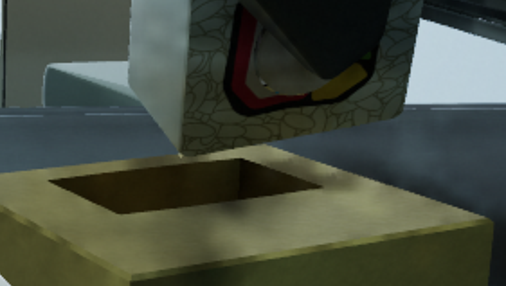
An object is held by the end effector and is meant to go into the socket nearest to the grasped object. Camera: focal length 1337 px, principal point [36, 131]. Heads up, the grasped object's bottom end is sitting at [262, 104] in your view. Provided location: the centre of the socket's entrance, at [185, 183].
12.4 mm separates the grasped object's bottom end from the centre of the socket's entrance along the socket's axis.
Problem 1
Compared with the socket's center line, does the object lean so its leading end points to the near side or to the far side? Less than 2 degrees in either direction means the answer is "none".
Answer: Far side
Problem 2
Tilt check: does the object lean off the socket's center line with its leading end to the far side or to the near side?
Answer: Far side
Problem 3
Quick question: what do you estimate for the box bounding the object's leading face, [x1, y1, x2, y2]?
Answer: [126, 54, 403, 160]
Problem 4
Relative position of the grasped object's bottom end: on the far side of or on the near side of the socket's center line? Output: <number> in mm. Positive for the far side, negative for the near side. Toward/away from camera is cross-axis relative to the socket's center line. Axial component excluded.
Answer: 2.8
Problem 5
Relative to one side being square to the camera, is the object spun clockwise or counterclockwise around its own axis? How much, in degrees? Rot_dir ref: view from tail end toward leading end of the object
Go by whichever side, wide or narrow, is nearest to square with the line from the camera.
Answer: Counterclockwise, 30 degrees
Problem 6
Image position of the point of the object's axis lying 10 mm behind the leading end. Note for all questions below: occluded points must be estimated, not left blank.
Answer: [269, 45]
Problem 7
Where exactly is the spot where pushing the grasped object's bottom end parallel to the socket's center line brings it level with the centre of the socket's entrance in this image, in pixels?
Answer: [257, 183]
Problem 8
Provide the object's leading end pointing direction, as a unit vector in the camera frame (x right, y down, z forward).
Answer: [0.00, 0.84, 0.54]
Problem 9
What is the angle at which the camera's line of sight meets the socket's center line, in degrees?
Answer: 76 degrees
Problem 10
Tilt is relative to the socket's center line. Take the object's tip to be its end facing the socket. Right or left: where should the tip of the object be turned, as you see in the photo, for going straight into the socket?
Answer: right
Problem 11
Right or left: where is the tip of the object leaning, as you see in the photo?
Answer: left
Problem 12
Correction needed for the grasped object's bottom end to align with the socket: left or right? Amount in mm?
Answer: Left, 10.8 mm
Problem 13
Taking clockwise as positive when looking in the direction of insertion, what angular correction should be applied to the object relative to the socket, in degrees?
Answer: -10°
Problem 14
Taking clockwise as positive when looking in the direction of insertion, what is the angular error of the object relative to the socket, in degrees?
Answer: 10°
